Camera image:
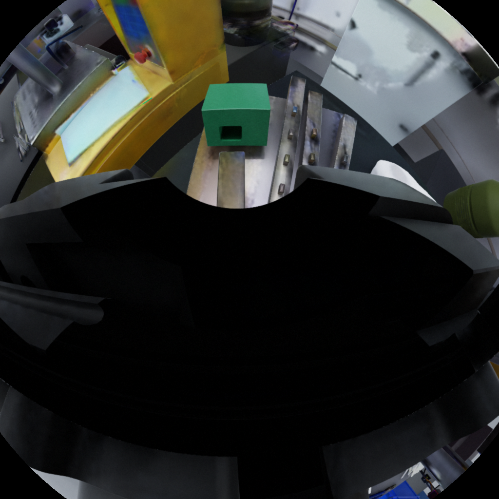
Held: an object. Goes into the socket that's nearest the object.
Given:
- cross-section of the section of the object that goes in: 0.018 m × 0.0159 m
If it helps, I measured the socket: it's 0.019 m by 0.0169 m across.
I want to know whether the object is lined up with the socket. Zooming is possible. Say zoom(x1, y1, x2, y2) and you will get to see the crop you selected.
zoom(180, 110, 300, 230)
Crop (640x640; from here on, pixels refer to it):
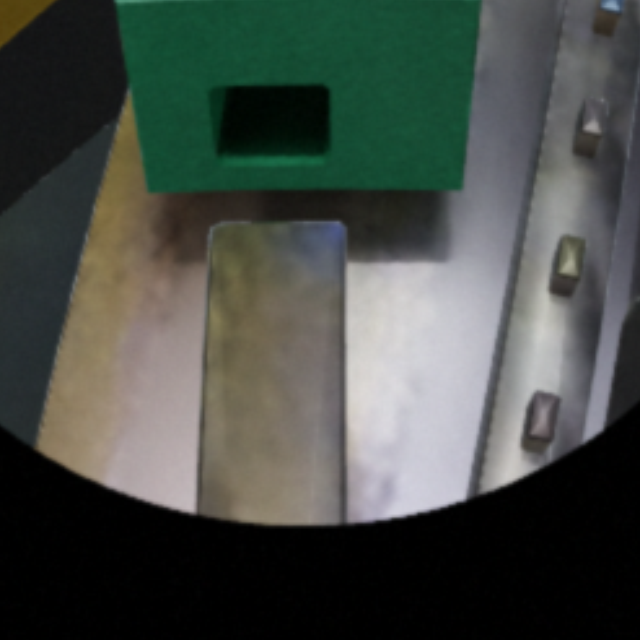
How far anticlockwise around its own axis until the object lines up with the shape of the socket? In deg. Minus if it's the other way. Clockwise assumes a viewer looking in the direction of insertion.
0
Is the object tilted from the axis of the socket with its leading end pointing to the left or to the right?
left
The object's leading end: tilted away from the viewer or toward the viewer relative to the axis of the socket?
toward
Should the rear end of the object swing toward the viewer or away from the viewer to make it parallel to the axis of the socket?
toward
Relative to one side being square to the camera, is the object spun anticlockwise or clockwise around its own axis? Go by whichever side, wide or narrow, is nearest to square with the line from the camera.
anticlockwise
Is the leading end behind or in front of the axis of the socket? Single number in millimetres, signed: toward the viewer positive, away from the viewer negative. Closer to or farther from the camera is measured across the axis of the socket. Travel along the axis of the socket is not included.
4.6
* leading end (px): (280, 251)
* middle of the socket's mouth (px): (270, 126)
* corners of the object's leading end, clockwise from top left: (209, 219), (345, 216), (345, 281), (220, 283)
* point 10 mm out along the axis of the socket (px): (267, 164)
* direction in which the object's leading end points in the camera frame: [-0.01, -0.98, 0.18]
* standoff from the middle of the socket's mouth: 34.8 mm
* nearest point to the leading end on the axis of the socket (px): (258, 273)
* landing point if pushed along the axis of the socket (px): (290, 105)
